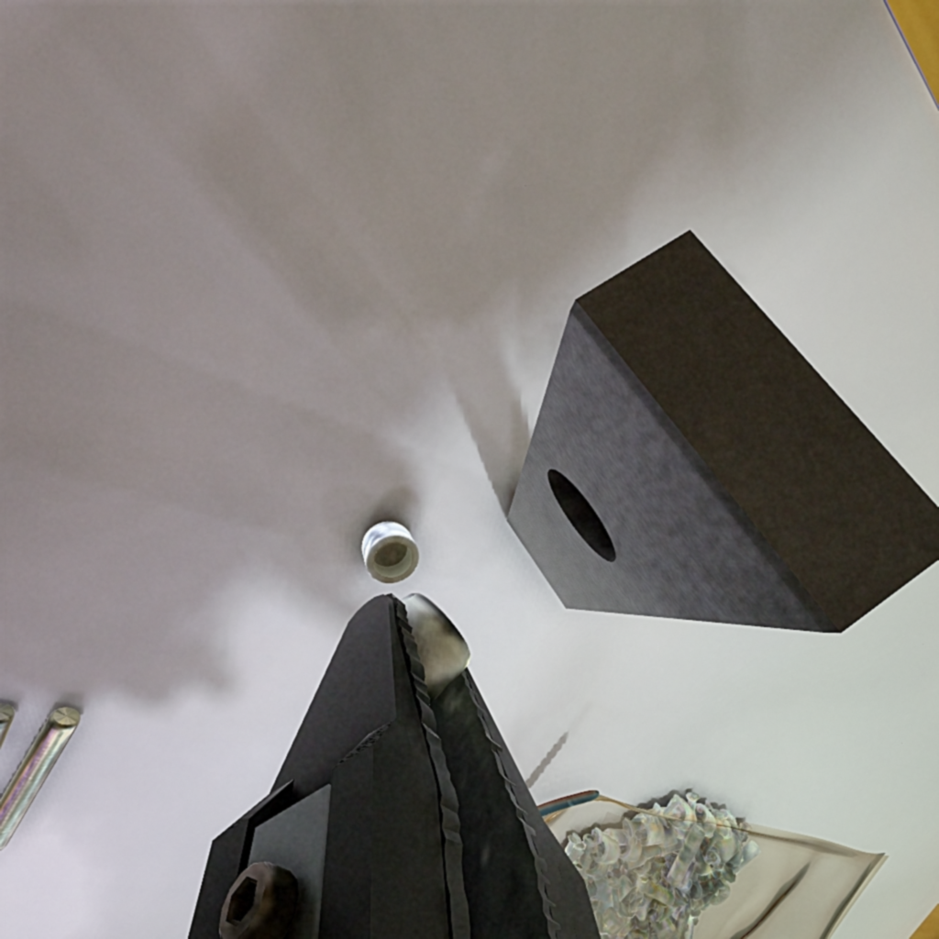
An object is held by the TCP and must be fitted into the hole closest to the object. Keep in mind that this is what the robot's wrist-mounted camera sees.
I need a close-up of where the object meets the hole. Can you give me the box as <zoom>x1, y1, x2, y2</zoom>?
<zoom>330, 410, 690, 770</zoom>
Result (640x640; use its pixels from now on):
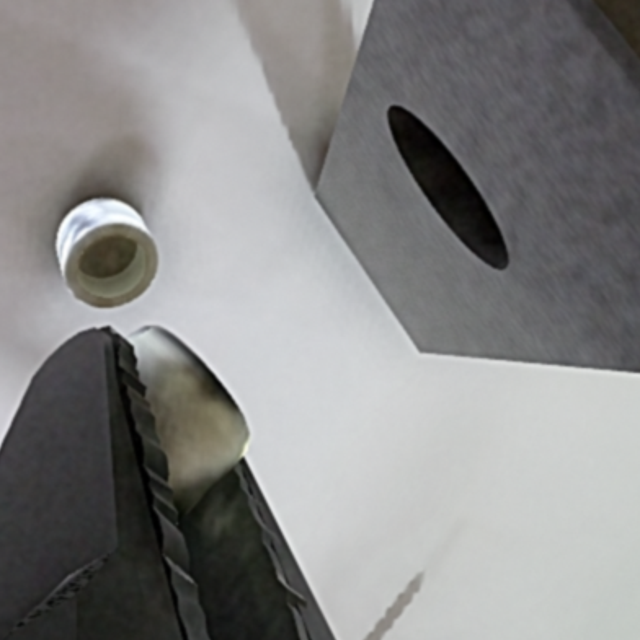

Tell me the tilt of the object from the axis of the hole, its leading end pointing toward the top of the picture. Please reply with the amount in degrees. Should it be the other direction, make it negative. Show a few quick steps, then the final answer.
Leading end at (205,376)
10 mm back along its center line: (119,455)
If it were straight, that would be at (111,439)
The difference has a component of 17.1 px toward the bottom of the picture
At about 11.57 px/mm, that's 17.1 / 11.57 = 1.5 mm
Its rear end leans asin(1.5 / 10) = 9° that way, so its leading end points toward the top of the picture
Answer: 9

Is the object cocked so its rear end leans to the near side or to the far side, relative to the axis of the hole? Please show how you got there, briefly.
If it were straight, the object would be seen about 94° from end-on
It's seen about 81° from end-on
Its rear end leans 94 - 81 = 13° to the near side, so its leading end points to the far side
Answer: Near side

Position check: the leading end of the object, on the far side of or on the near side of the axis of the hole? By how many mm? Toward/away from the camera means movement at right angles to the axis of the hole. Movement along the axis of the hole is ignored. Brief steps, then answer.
Leading end at (205,376), hole at (444,187)
Gap along the axis ≈ 26.9 mm
Pushed straight in, it lands at (445,215)
Its miss has a component of 16.1 px to the far side
Scale that way ≈ 2.52 px/mm
Offset = 16.1 / 2.52 = 6.4 mm
Answer: 6.4 mm to the far side

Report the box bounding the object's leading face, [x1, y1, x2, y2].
[154, 315, 259, 438]

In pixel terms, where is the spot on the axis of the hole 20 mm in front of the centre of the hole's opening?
(255,313)

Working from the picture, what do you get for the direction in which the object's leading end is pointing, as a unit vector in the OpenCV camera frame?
[0.73, -0.58, 0.36]

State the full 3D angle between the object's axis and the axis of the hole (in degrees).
16
